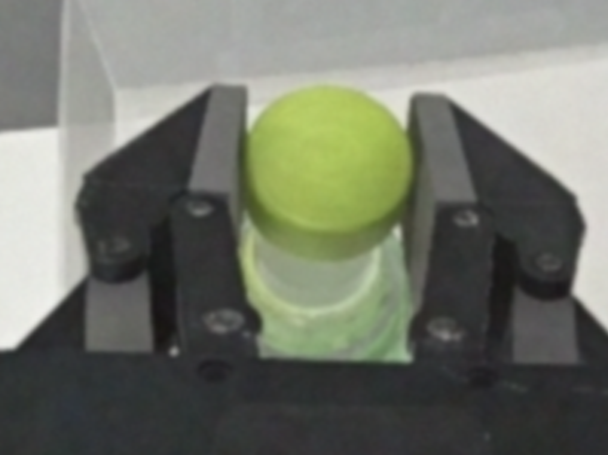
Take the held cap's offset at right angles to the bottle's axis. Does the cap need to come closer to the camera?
No.
